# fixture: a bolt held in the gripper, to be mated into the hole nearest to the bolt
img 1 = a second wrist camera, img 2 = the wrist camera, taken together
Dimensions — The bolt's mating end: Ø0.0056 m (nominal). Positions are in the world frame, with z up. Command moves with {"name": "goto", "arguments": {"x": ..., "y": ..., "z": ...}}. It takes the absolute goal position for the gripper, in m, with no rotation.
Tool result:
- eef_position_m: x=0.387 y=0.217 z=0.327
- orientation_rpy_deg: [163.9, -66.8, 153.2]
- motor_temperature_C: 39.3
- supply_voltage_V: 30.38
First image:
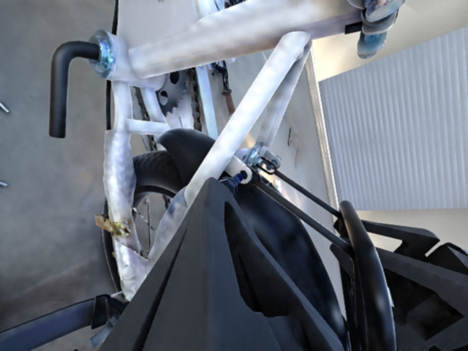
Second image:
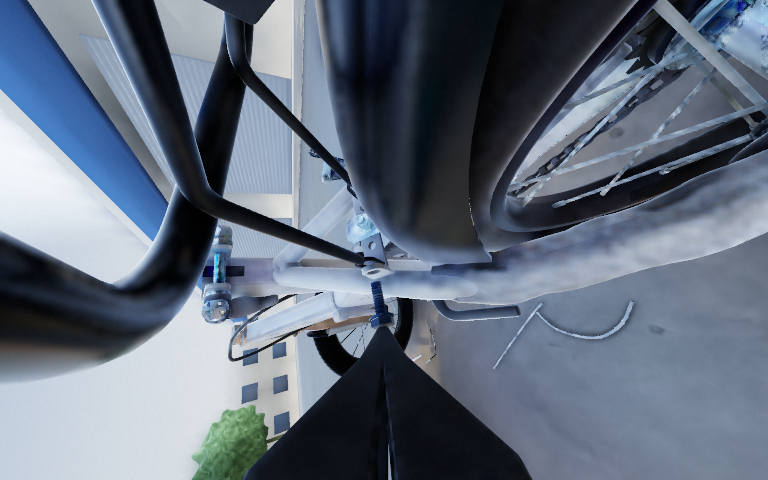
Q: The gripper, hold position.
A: {"name": "goto", "arguments": {"x": 0.387, "y": 0.217, "z": 0.327}}
